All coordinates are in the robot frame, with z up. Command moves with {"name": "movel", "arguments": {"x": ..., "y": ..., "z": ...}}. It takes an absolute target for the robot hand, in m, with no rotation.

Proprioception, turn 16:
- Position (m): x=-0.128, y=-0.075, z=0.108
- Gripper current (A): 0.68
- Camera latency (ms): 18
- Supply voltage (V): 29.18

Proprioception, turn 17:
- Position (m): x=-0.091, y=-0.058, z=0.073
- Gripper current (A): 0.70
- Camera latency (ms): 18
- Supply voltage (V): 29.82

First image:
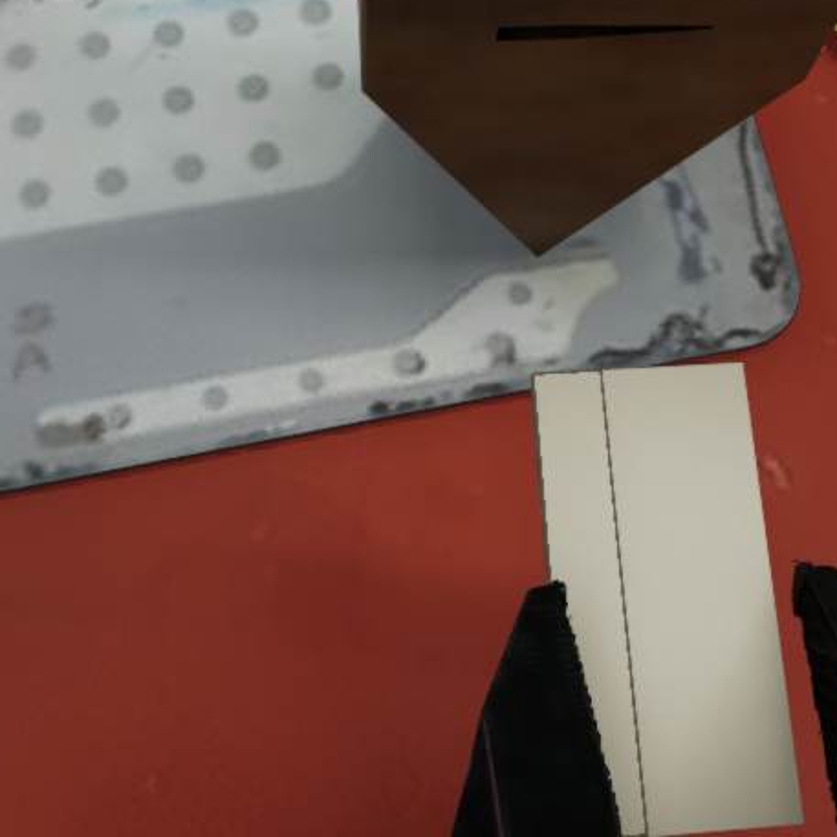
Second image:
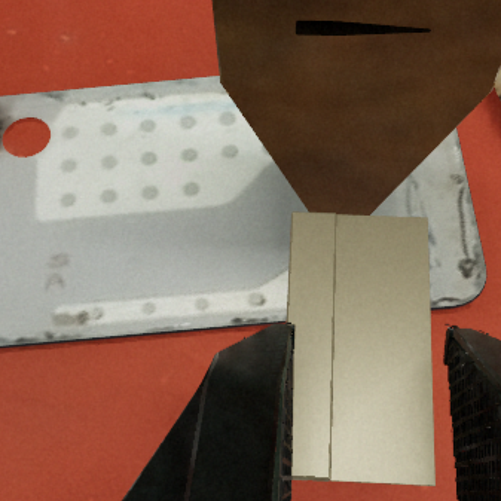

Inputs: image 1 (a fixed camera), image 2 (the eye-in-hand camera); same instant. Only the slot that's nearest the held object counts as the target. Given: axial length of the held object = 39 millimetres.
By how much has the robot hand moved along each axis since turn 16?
x=0.037, y=0.017, z=-0.035
